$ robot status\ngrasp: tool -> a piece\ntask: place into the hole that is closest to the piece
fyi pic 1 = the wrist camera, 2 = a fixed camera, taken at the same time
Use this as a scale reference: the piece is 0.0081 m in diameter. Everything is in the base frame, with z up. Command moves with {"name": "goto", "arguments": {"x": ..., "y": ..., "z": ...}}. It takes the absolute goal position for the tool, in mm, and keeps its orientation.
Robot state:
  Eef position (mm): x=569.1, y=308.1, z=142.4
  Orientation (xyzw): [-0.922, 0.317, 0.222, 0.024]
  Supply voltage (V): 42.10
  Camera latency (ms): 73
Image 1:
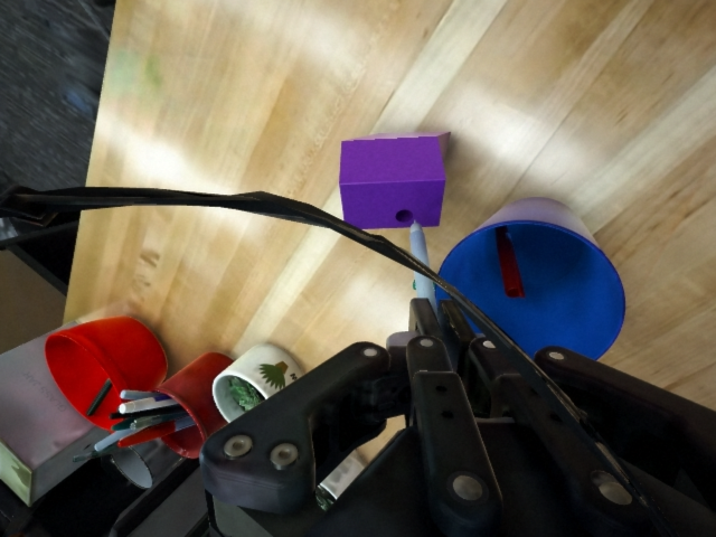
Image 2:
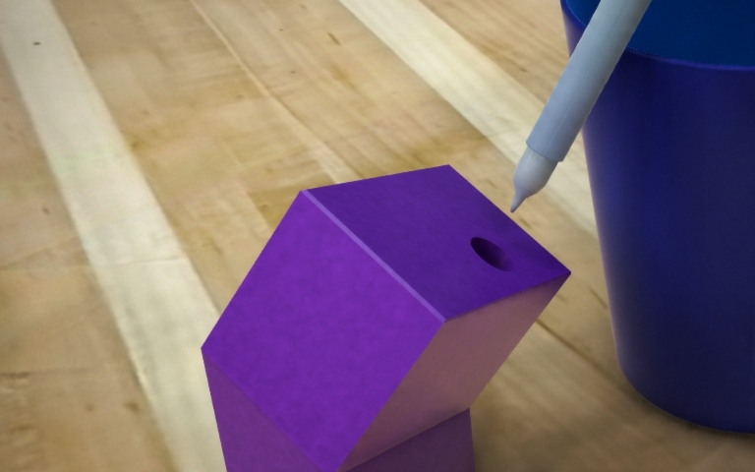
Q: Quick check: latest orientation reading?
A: [-0.922, 0.317, 0.222, 0.024]
